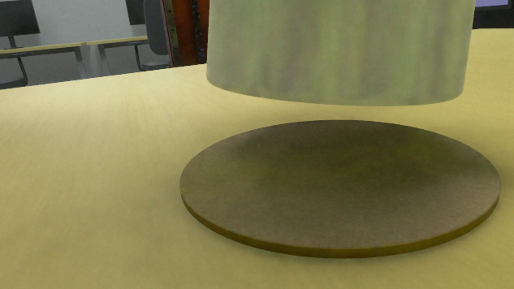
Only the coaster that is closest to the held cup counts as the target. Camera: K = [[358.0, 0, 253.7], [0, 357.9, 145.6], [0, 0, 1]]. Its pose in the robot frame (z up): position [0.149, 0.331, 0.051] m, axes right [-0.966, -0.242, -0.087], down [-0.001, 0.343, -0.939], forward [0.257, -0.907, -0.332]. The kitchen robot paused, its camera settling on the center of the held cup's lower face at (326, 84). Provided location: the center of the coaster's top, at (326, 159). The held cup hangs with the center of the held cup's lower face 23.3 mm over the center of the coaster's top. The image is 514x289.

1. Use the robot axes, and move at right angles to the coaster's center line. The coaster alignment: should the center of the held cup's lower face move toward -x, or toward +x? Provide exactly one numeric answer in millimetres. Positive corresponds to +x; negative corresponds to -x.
-0.3
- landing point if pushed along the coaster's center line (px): (327, 144)
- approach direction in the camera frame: [0.09, 0.94, 0.33]
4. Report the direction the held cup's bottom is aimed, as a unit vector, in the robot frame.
[0.10, 0.06, -0.99]
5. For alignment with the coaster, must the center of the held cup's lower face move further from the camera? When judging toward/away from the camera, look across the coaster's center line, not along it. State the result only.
no
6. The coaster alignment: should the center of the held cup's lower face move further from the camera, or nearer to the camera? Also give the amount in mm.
15.1 mm nearer
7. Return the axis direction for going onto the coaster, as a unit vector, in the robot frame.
[0.00, 0.00, -1.00]
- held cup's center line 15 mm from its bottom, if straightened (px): (325, 41)
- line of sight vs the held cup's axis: 83°
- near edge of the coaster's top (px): (327, 248)
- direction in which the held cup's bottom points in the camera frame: [-0.03, 0.95, 0.30]
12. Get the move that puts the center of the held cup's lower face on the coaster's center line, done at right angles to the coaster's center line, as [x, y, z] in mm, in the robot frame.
[-0.3, 15.1, 0.0]
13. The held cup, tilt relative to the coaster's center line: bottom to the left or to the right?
left
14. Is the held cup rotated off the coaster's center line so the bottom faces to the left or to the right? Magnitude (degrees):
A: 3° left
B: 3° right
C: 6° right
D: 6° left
D
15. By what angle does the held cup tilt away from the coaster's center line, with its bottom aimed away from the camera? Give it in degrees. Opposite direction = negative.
-3
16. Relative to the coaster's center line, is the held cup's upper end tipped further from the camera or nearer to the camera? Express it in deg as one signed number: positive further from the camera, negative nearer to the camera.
3
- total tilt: 7°
